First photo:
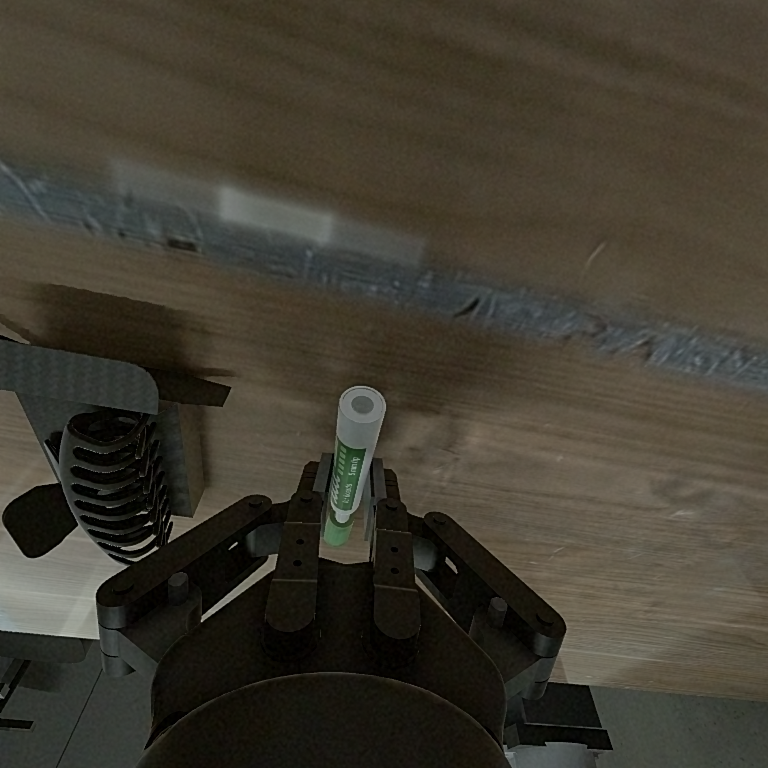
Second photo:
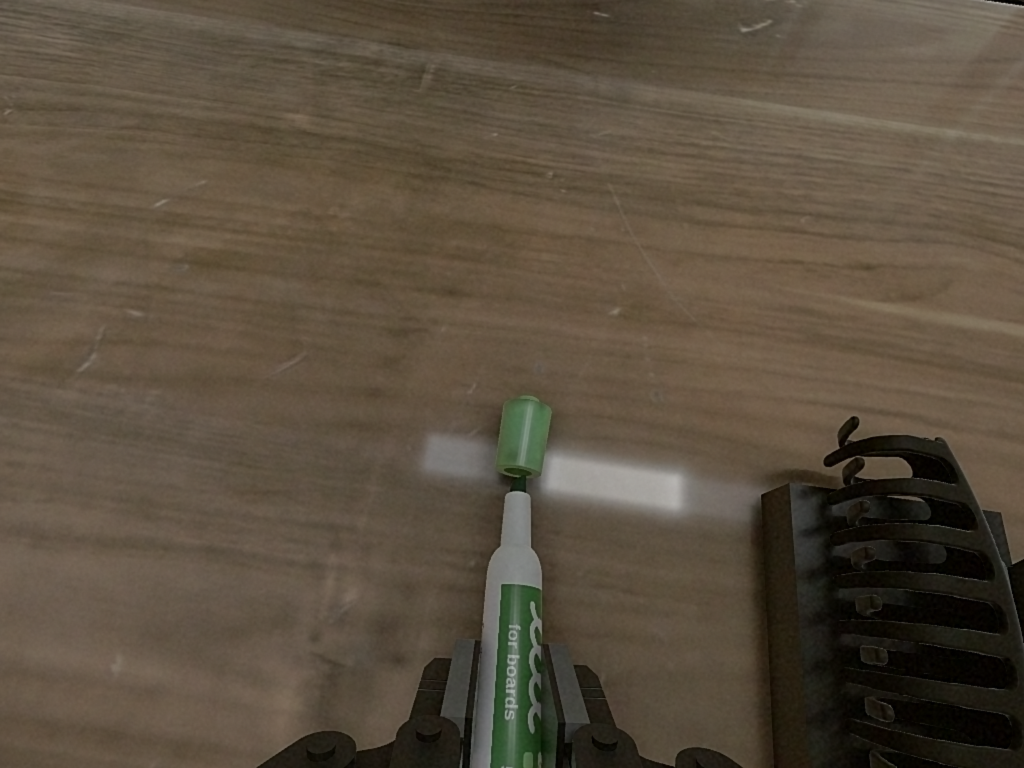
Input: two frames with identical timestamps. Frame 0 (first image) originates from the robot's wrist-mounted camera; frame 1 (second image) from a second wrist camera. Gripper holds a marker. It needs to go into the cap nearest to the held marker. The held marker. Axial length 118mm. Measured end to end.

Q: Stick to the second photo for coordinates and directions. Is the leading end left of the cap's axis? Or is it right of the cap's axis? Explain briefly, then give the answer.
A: Leading end at (521, 475), cap at (518, 471)
Gap along the axis ≈ 2.3 mm
Pushed straight in, it lands at (522, 468)
Its miss has a component of 3.8 px right
Scale that way ≈ 3.05 px/mm
Offset = 3.8 / 3.05 = 1.2 mm
So: right
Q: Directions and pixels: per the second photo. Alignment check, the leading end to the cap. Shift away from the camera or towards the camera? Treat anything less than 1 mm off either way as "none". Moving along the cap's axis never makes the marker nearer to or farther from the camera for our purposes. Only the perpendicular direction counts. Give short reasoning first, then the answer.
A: The second photo: leading end at (521, 475), cap at (518, 471)
The first photo: leading end at (340, 521), cap at (342, 515)
Let g be the gap along the axis, d the offset away from the second photo's camera, and s the offset to the right in the second photo
s ≈ 1.3 mm
In the second photo it looks 1.0 mm out along the axis: 0.97 g + 0.24 d = 1.0
In the first photo it looks -3.4 mm out along the axis: 0.53 g + 0.83 d - 0.19 s = -3.4
Solving: g = 2.3 mm, d = -5.3 mm
So: away
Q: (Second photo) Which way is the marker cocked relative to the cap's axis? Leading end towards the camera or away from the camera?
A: away
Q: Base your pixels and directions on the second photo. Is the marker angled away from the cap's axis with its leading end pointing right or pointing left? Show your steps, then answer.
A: Leading end at (521, 475)
50 mm back along its center line: (514, 647)
If it were straight, that would be at (496, 646)
The difference has a component of 17.6 px right
At about 3.59 px/mm, that's 17.6 / 3.59 = 4.9 mm
Its tail end leans asin(4.9 / 50) = 6° that way, so its leading end points left
So: left
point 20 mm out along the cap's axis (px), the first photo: (348, 497)
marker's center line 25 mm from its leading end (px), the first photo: (343, 504)
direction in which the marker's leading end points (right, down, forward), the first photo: [-0.15, 0.64, 0.75]
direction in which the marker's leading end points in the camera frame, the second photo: [0.05, -0.85, 0.53]
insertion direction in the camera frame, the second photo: [0.15, -0.91, 0.39]
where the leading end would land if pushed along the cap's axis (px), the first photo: (339, 523)
